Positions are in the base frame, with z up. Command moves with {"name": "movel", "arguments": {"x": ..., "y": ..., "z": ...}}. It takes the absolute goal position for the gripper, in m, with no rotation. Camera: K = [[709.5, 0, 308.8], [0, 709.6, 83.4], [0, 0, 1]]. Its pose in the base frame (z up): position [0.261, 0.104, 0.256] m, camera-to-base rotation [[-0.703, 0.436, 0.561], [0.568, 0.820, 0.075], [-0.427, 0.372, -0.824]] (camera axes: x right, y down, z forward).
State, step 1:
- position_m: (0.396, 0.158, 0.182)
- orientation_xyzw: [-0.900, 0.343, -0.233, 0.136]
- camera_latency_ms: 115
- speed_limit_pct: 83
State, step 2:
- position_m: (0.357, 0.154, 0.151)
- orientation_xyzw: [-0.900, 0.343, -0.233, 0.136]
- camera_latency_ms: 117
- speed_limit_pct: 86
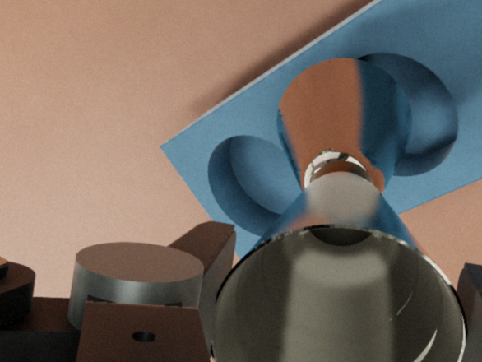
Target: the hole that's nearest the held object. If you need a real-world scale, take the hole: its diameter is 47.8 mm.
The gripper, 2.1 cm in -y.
{"name": "movel", "arguments": {"x": 0.357, "y": 0.133, "z": 0.151}}

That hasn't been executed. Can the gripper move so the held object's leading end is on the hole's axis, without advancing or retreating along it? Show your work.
Now at (0.357, 0.154, 0.151)
Move by (-0.007, 0.009, 0.000)
x: 0.357 - 0.007 = 0.350
y: 0.154 + 0.009 = 0.163
z: 0.151 + 0.000 = 0.151
Answer: {"name": "movel", "arguments": {"x": 0.350, "y": 0.163, "z": 0.151}}
